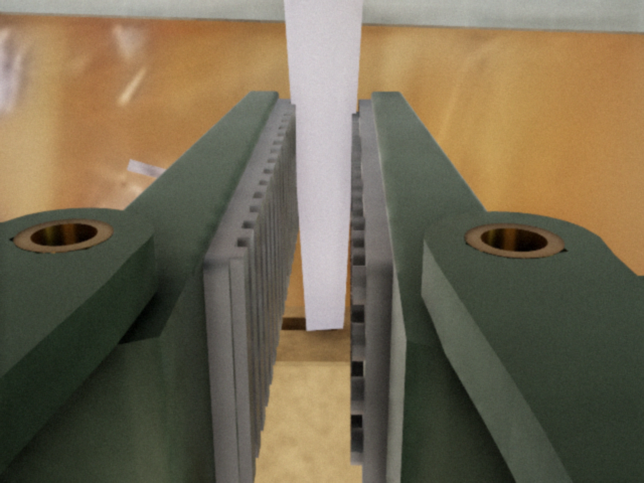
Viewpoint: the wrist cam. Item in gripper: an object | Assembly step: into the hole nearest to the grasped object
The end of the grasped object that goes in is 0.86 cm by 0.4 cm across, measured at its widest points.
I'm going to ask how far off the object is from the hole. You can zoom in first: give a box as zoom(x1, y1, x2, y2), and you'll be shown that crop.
zoom(210, 150, 410, 350)
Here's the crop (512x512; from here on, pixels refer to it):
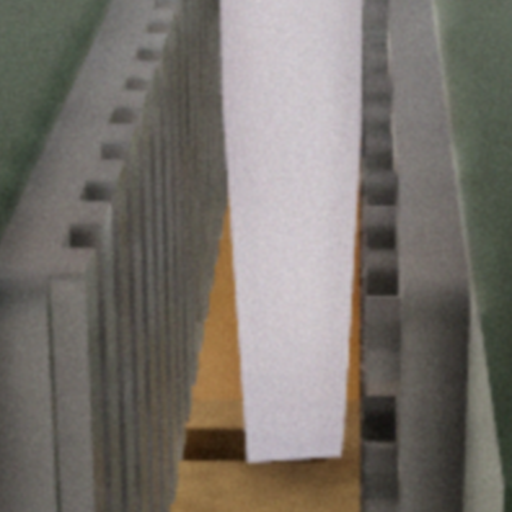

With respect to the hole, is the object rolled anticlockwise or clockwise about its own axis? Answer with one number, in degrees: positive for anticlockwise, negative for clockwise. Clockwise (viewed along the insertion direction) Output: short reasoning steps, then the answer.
Across its leading end, its midline runs from (247, 449) to (344, 451)
Matched to the hole, that would run from (247, 450) to (344, 450)
So it's rolled about 1° clockwise
Answer: -1

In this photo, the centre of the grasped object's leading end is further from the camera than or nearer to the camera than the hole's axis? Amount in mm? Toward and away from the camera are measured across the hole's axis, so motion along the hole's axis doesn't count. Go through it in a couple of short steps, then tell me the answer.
Leading end at (295, 450), hole at (251, 444)
Gap along the axis ≈ 0.5 mm
Pushed straight in, it lands at (295, 456)
Its miss has a component of 12.7 px nearer to the camera
Scale that way ≈ 5.75 px/mm
Offset = 12.7 / 5.75 = 2.2 mm
Answer: 2.2 mm nearer

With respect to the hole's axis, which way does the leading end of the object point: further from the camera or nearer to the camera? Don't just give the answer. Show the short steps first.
If it were straight, the object would be seen about 67° from end-on
It's seen about 63° from end-on
Its tail end leans 67 - 63 = 4° nearer to the camera, so its leading end points further from the camera
Answer: Further

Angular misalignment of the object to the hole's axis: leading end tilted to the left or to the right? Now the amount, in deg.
0°
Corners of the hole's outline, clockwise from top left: (179, 428), (329, 428), (327, 462), (171, 461)
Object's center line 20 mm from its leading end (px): (292, 169)
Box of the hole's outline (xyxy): [171, 428, 329, 462]
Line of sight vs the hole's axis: 67°
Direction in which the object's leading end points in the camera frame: [0.01, 0.94, 0.35]
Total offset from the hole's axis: 3.7 mm
